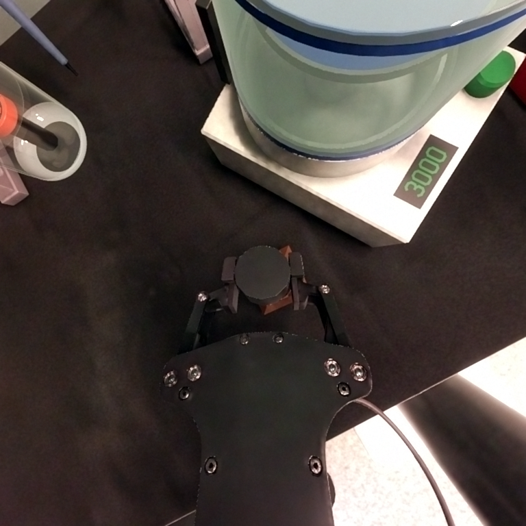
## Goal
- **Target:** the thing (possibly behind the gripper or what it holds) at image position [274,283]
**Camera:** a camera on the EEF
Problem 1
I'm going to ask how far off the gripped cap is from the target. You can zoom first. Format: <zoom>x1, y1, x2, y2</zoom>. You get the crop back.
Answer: <zoom>220, 240, 320, 340</zoom>
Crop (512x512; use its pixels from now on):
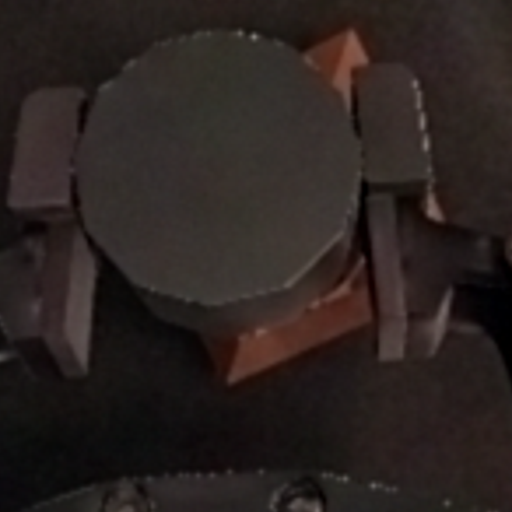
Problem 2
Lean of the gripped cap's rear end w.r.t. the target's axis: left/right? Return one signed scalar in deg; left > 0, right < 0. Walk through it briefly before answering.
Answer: Leading end at [230, 212]
20 mm back along its center line: [217, 165]
If it were straight, that would be at [215, 230]
The difference has a component of 0.5 px right
At about 8.28 px/mm, that's 0.5 / 8.28 = 0.1 mm
Its rear end leans asin(0.1 / 20) = 0° that way
Answer: 0
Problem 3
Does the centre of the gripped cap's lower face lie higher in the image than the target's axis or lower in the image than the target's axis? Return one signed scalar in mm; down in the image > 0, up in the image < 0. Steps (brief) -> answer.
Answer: Leading end at [230, 212], target at [281, 226]
Gap along the axis ≈ 7.1 mm
Pushed straight on, it lands at [235, 207]
Its miss has a component of 18.9 px up in the image
Scale that way ≈ 6.83 px/mm
Offset = 18.9 / 6.83 = 2.8 mm
Answer: -2.8
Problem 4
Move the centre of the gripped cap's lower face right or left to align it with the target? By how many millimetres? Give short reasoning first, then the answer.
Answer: Leading end at [230, 212], target at [281, 226]
Gap along the axis ≈ 7.1 mm
Pushed straight on, it lands at [235, 207]
Its miss has a component of 46.6 px left
Scale that way ≈ 6.83 px/mm
Offset = 46.6 / 6.83 = 6.8 mm
Answer: 6.8 mm right
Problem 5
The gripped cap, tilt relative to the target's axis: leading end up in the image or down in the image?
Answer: Down
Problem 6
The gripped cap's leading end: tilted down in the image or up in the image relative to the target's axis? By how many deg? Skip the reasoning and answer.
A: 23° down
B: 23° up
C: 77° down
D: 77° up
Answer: A
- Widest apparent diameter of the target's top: 171 px
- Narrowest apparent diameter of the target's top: 166 px
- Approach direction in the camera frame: [0.10, -0.01, 0.99]
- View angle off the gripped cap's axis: 17°
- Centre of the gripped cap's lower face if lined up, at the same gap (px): [279, 232]
